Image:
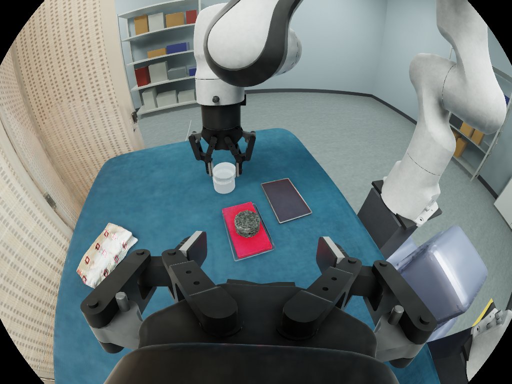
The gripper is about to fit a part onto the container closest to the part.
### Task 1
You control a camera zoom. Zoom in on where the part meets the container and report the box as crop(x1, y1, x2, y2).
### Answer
crop(200, 140, 300, 240)
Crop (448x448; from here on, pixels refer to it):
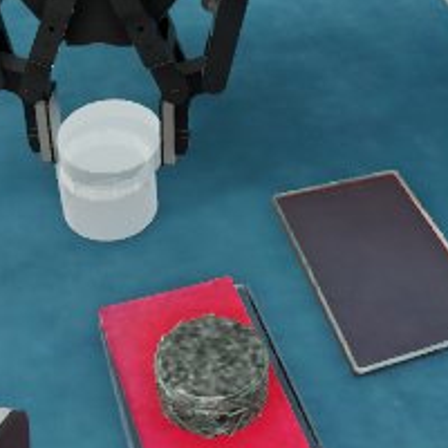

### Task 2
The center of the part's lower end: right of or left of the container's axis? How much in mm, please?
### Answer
Right, 4 mm

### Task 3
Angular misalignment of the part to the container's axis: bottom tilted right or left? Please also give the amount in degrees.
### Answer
0°

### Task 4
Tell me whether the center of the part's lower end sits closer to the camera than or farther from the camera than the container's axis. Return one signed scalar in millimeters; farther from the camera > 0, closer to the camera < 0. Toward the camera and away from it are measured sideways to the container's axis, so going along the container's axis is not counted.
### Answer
-1

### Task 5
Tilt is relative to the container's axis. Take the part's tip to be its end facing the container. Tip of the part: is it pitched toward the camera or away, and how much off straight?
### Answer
Away, 6°

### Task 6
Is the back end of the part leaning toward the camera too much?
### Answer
Yes
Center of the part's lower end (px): (111, 151)
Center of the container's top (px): (104, 158)
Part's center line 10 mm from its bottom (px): (110, 137)
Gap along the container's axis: 5 mm
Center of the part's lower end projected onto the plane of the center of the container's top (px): (112, 158)
